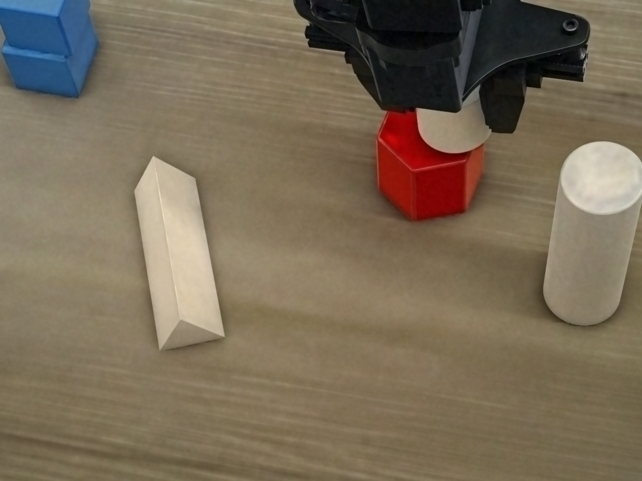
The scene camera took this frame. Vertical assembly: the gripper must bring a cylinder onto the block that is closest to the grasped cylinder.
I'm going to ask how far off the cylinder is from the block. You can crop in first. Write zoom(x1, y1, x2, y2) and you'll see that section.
zoom(360, 10, 610, 260)
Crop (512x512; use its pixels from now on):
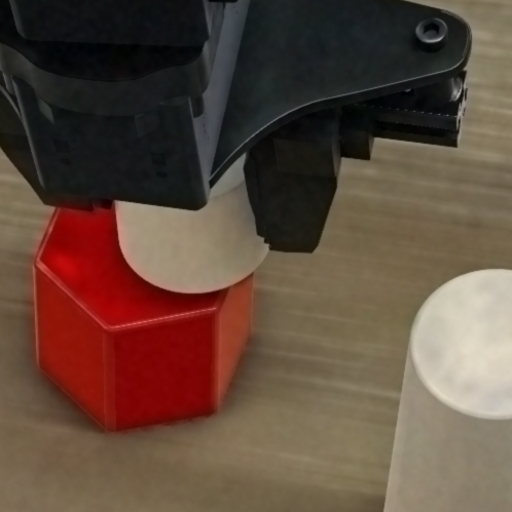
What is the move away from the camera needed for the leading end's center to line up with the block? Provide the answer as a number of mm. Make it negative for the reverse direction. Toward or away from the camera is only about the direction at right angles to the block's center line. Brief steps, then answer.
Leading end at [196, 231], block at [144, 240]
Gap along the axis ≈ 5.8 mm
Pushed straight on, it lands at [196, 248]
Its miss has a component of 8.3 px towards the camera
Scale that way ≈ 4.44 px/mm
Offset = 8.3 / 4.44 = 1.9 mm
Answer: +1.9
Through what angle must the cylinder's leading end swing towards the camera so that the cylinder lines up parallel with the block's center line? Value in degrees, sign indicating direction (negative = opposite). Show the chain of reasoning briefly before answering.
If it were straight, the cylinder would be seen about 32° from end-on
It's seen about 37° from end-on
Its upper end leans 37 - 32 = 5° away from the camera, so its leading end points towards the camera
Answer: -5
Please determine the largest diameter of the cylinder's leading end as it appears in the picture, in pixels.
155
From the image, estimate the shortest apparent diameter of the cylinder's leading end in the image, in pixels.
123
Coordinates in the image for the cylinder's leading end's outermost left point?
[118, 235]
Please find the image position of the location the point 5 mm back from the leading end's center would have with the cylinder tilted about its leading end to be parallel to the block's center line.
[196, 217]
